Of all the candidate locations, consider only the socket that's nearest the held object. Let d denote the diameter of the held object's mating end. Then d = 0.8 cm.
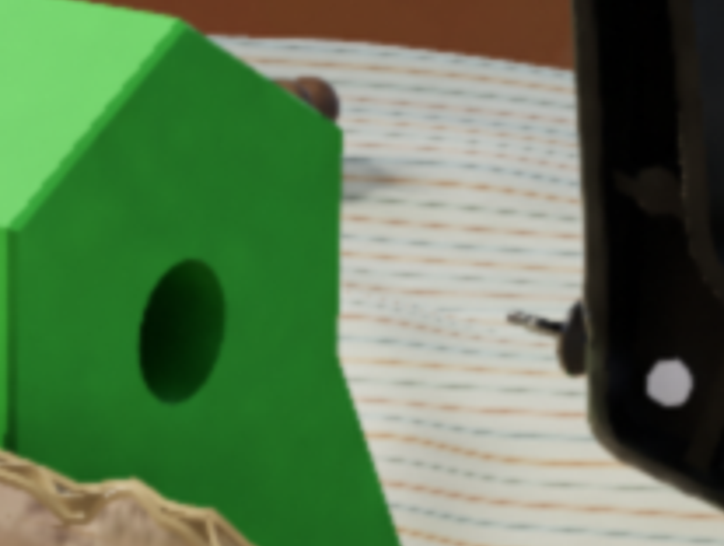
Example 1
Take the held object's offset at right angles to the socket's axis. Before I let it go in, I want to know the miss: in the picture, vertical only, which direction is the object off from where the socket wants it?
Up

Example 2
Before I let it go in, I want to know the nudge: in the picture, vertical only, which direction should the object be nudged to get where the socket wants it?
Down

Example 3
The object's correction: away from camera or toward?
Away from the camera.

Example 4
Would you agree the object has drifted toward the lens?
Yes

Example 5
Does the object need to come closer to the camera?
No.

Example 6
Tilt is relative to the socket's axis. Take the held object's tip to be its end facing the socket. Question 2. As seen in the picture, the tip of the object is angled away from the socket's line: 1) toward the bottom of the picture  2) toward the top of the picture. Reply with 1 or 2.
2
